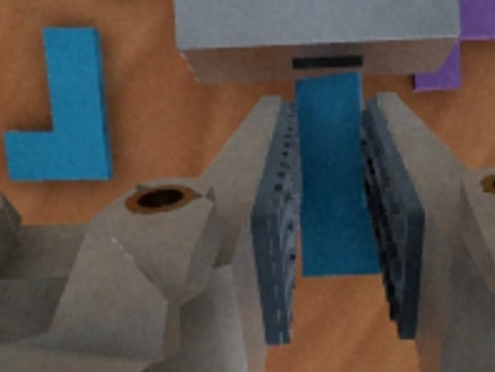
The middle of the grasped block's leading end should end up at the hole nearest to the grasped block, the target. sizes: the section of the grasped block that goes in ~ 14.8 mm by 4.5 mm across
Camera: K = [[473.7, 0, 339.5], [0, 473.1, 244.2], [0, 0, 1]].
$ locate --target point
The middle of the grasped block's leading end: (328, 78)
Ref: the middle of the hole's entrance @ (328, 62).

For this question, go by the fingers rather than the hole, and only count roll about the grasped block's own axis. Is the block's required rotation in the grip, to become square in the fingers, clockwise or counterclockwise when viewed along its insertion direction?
Clockwise

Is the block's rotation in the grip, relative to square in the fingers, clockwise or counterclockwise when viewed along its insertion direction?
Counterclockwise

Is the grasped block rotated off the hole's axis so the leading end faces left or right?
Right

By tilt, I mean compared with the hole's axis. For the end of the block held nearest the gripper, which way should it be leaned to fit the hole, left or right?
right

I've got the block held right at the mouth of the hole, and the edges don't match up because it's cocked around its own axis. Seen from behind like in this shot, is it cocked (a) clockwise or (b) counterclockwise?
b

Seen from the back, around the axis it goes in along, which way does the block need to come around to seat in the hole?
Clockwise

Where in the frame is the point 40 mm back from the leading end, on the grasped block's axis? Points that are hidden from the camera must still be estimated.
(335, 254)

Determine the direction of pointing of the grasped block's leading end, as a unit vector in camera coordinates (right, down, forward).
[-0.04, -1.00, 0.05]

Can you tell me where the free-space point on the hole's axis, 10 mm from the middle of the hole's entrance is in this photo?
(331, 105)

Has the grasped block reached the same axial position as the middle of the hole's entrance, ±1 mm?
No

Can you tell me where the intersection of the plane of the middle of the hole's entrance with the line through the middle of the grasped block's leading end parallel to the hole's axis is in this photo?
(327, 62)

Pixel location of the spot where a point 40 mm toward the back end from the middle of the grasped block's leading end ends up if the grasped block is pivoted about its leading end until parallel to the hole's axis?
(340, 254)
